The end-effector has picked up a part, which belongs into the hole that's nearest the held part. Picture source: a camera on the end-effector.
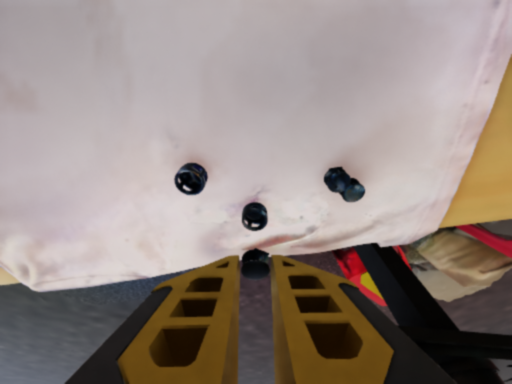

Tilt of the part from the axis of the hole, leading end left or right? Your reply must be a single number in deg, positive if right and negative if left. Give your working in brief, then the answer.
Leading end at (255, 258)
10 mm back along its center line: (255, 276)
If it were straight, that would be at (255, 276)
The difference has a component of 0.1 px right
At about 2.26 px/mm, that's 0.1 / 2.26 = 0.0 mm
Its rear end leans asin(0.0 / 10) = 0° that way
=> 0
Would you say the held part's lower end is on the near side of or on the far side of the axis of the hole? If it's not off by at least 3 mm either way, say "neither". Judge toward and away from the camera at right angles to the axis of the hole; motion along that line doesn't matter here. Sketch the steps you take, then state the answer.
Leading end at (255, 258), hole at (254, 221)
Gap along the axis ≈ 29.1 mm
Pushed straight in, it lands at (255, 219)
Its miss has a component of 2.2 px to the near side
Scale that way ≈ 1.26 px/mm
Offset = 2.2 / 1.26 = 1.7 mm
=> neither
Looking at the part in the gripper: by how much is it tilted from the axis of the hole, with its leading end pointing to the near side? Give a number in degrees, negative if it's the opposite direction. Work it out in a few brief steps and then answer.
If it were straight, the part would be seen about 50° from end-on
It's seen about 51° from end-on
Its rear end leans 51 - 50 = 1° to the far side, so its leading end points to the near side
=> 1
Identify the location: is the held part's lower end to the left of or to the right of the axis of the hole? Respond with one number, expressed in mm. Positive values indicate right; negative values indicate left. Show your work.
Leading end at (255, 258), hole at (254, 221)
Gap along the axis ≈ 29.1 mm
Pushed straight in, it lands at (255, 219)
Its miss has a component of 0.3 px right
Scale that way ≈ 1.62 px/mm
Offset = 0.3 / 1.62 = 0.2 mm
=> 0.2
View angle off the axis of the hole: 40°
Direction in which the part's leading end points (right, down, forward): [-0.01, -0.53, 0.85]
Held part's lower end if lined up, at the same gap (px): (255, 260)
